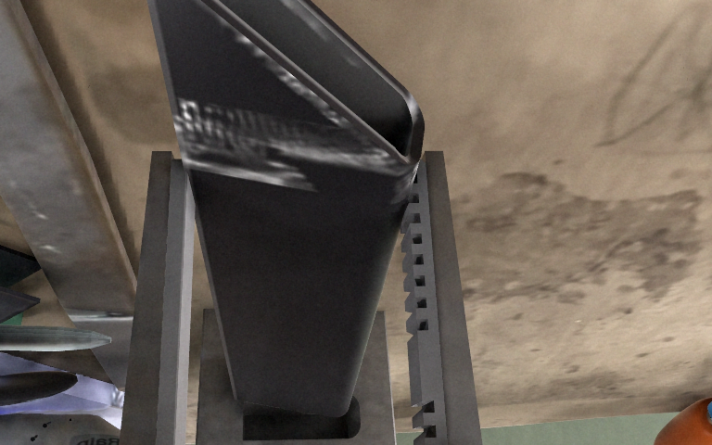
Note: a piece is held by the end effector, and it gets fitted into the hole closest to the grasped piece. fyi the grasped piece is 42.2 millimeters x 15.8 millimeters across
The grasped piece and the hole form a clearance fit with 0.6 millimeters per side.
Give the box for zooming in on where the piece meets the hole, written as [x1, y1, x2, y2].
[140, 65, 520, 445]
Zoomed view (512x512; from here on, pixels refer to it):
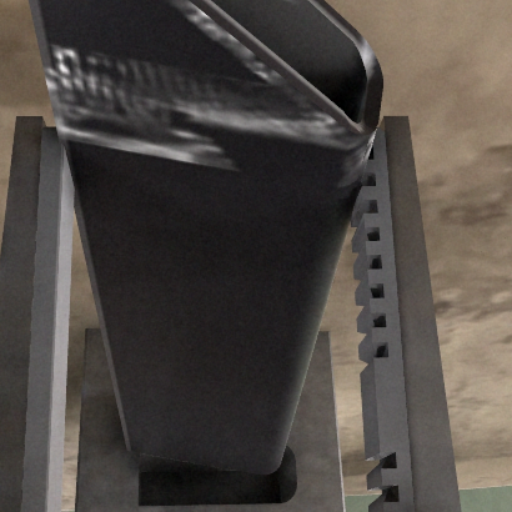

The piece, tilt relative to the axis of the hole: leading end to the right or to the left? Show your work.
Leading end at (208, 436)
50 mm back along its center line: (211, 371)
If it were straight, that would be at (228, 370)
The difference has a component of 15.3 px to the left
At about 4.31 px/mm, that's 15.3 / 4.31 = 3.5 mm
Its rear end leans asin(3.5 / 50) = 4° that way, so its leading end points to the right
Answer: right

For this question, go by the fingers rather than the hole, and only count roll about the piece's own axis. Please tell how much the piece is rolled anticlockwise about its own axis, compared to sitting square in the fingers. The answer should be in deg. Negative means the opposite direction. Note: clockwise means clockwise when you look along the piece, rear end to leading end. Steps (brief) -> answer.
Across its leading end, its midline runs from (134, 422) to (283, 449)
Square in the fingers, that would run from (132, 438) to (284, 434)
So it's rolled about 12° clockwise
Answer: -12

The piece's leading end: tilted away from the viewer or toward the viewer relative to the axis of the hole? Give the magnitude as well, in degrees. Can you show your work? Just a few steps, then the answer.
If it were straight, the piece would be seen about 18° from end-on
It's seen about 17° from end-on
Its rear end leans 18 - 17 = 1° toward the viewer, so its leading end points away from the viewer
Answer: away, 1°

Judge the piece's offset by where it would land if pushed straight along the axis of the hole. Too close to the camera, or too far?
Too far.

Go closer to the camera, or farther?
Closer.

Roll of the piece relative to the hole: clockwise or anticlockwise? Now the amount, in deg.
clockwise, 12°

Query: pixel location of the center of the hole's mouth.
(218, 473)

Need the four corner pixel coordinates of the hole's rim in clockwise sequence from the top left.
(139, 443), (294, 442), (298, 503), (138, 506)

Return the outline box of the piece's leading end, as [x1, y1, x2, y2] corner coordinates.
[128, 395, 284, 473]

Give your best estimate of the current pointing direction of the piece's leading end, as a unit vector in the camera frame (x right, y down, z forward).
[-0.09, 0.51, 0.86]

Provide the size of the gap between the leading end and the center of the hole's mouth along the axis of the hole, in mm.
2.5 mm

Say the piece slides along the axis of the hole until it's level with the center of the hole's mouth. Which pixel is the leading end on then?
(208, 439)
